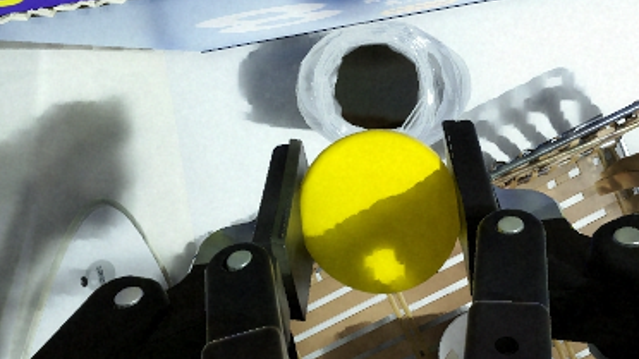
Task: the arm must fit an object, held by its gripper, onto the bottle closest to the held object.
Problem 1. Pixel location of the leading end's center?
(381, 205)
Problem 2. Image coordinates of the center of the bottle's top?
(372, 88)
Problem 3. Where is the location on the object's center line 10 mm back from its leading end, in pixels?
(379, 209)
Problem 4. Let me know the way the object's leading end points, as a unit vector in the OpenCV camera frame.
[0.06, 0.00, 1.00]
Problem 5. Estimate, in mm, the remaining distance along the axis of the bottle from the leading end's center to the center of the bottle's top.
Can't tell exactly from nearly end-on: probably 22 to 41 mm. A look from the side would help.
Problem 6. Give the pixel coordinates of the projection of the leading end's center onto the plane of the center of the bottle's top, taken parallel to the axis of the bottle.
(385, 184)
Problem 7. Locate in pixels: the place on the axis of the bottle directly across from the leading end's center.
(366, 92)
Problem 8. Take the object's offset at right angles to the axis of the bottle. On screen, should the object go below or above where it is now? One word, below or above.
above
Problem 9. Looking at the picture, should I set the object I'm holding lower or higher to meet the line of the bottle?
higher
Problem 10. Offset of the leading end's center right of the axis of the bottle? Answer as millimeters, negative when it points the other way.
4
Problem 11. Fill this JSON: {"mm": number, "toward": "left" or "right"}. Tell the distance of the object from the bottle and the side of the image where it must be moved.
{"mm": 4, "toward": "left"}
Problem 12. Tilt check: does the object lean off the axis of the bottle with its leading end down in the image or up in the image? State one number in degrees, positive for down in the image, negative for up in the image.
6
